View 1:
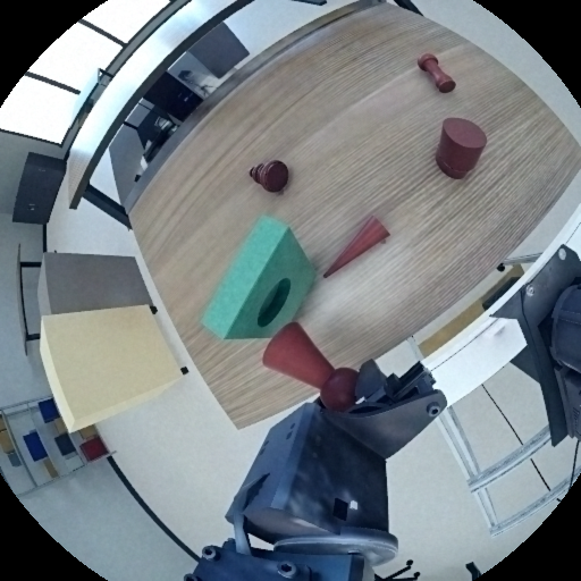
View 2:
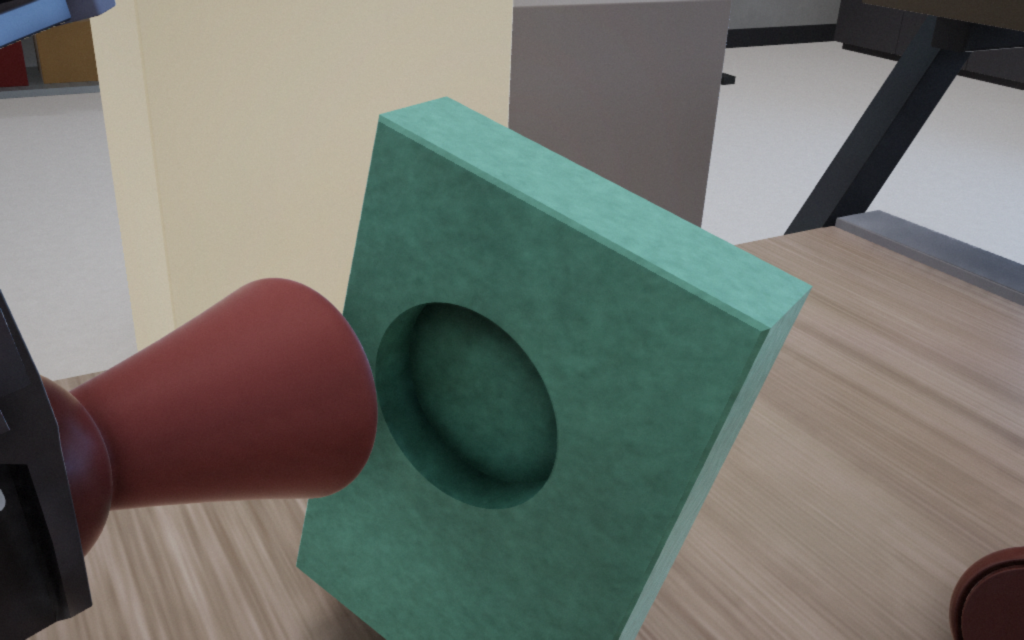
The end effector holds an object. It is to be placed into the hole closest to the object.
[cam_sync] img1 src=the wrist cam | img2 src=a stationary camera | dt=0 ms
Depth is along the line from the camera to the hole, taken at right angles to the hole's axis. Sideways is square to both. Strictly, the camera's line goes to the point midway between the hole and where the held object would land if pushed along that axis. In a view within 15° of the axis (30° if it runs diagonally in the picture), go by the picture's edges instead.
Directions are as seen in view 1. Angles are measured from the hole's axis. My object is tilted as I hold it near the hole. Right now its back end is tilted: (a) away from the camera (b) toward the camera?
b
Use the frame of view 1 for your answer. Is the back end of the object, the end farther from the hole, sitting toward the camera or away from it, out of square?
Toward the camera
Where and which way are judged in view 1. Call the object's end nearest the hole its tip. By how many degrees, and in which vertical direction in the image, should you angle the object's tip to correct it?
4° down
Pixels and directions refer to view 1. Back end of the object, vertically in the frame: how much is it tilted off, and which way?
4°, down
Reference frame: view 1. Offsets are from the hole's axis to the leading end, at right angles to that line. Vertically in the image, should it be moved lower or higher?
Higher
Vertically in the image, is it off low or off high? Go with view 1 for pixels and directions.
Low
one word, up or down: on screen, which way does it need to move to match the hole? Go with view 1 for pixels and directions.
up
